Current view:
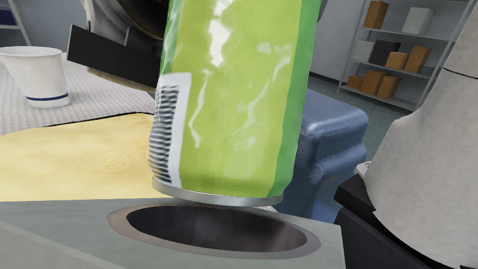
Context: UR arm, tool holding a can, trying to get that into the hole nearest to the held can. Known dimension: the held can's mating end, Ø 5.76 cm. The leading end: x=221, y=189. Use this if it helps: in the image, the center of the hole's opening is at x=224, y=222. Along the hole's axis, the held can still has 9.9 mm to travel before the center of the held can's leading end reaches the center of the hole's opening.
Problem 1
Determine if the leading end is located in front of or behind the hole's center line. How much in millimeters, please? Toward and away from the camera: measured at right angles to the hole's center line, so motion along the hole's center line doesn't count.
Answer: 15 mm behind
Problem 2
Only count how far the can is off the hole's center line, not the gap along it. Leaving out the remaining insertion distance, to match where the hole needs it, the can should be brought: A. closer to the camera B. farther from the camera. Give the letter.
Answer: A
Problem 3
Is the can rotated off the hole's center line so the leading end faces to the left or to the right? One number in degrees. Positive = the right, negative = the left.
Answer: 2
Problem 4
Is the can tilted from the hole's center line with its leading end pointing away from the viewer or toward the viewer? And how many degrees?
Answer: 7 degrees away
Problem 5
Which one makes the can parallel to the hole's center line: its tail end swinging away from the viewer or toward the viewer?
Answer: away
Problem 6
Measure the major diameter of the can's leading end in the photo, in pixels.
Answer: 132
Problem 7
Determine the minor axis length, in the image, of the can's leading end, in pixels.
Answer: 25
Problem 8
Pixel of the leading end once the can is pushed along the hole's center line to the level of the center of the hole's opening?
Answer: x=216, y=213
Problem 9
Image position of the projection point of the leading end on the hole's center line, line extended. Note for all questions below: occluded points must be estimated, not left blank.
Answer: x=229, y=194
